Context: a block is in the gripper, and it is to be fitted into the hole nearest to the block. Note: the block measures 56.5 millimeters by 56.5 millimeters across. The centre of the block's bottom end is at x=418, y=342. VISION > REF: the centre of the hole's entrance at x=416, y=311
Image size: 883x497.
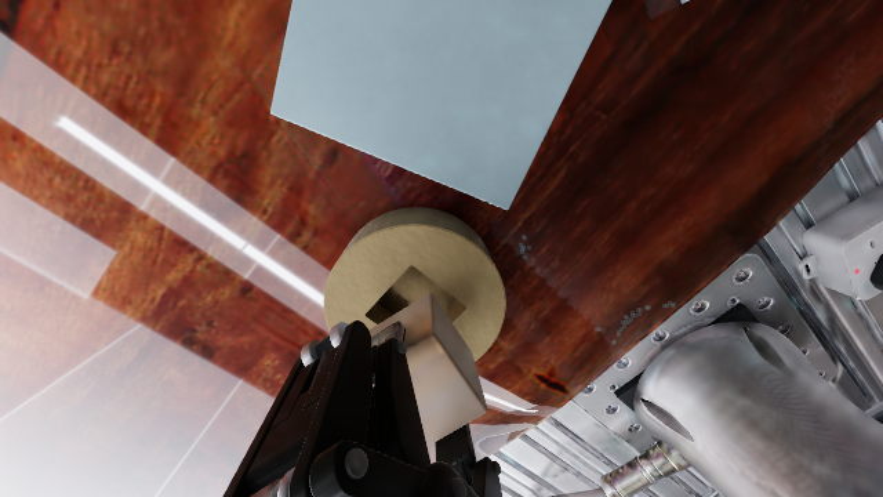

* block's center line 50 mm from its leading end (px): x=417, y=389
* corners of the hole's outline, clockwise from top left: x=411, y=264, x=467, y=307, x=420, y=353, x=364, y=315
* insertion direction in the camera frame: [-0.04, -0.36, 0.93]
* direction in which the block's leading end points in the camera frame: [-0.06, -0.22, 0.97]
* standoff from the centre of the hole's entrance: 26.4 mm
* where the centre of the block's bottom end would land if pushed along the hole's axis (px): x=419, y=321
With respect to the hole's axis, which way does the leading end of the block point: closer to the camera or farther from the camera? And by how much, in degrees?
farther, 8.7°
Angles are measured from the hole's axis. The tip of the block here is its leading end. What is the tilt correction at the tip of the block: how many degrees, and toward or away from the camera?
8.7° toward the camera
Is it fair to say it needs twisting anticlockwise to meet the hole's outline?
Yes
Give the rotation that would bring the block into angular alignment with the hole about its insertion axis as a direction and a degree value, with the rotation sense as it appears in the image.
anticlockwise 16.8 deg
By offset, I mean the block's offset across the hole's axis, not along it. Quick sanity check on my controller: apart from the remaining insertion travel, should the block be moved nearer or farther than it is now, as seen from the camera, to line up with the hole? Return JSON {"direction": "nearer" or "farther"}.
{"direction": "nearer"}
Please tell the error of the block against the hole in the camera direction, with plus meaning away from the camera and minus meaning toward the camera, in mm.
+8.8 mm
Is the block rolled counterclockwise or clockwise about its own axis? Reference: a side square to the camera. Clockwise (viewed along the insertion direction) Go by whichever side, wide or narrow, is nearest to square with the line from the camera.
counterclockwise
